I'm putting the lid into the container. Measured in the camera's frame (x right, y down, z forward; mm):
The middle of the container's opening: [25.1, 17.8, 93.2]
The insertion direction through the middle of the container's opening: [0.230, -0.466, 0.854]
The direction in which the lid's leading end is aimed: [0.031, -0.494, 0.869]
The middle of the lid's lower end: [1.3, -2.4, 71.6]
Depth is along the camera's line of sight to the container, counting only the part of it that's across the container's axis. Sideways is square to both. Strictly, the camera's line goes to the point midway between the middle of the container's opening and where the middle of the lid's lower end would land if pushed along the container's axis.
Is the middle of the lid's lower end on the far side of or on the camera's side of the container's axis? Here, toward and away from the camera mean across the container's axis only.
camera's side
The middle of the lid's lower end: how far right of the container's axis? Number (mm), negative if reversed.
-22.8
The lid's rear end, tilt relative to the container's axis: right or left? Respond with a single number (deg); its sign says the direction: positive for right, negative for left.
12
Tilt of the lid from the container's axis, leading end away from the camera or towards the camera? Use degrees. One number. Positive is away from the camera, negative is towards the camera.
0
